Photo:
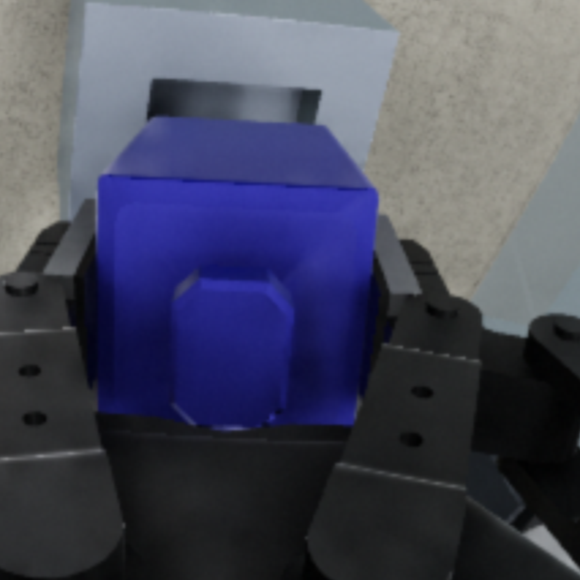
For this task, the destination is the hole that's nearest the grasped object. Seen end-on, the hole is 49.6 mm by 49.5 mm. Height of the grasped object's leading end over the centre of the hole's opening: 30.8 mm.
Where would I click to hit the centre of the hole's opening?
(225, 161)
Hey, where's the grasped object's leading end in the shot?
(235, 206)
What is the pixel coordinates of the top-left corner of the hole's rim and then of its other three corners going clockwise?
(150, 77), (322, 88), (289, 234), (132, 231)
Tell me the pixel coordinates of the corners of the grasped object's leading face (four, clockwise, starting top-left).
(150, 115), (328, 124), (315, 293), (145, 284)
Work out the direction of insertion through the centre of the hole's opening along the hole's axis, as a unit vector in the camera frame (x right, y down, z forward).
[-0.22, -0.51, 0.83]
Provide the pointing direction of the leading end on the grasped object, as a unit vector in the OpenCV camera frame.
[0.01, -0.21, 0.98]
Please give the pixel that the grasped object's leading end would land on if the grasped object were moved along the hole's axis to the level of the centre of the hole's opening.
(211, 150)
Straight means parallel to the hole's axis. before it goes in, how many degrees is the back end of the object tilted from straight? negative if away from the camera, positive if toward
+23°
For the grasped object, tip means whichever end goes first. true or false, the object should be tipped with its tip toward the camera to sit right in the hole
true
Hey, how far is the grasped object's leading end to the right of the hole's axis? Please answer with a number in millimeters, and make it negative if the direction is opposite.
-2.4
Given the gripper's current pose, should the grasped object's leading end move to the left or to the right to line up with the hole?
Right
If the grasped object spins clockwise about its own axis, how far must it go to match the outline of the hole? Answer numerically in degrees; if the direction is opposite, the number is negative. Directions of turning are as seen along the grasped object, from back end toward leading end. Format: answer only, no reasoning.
4
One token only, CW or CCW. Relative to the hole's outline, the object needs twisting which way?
CW
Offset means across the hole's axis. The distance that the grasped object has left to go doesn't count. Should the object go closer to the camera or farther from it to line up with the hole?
Farther
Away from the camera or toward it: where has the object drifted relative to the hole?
Toward it
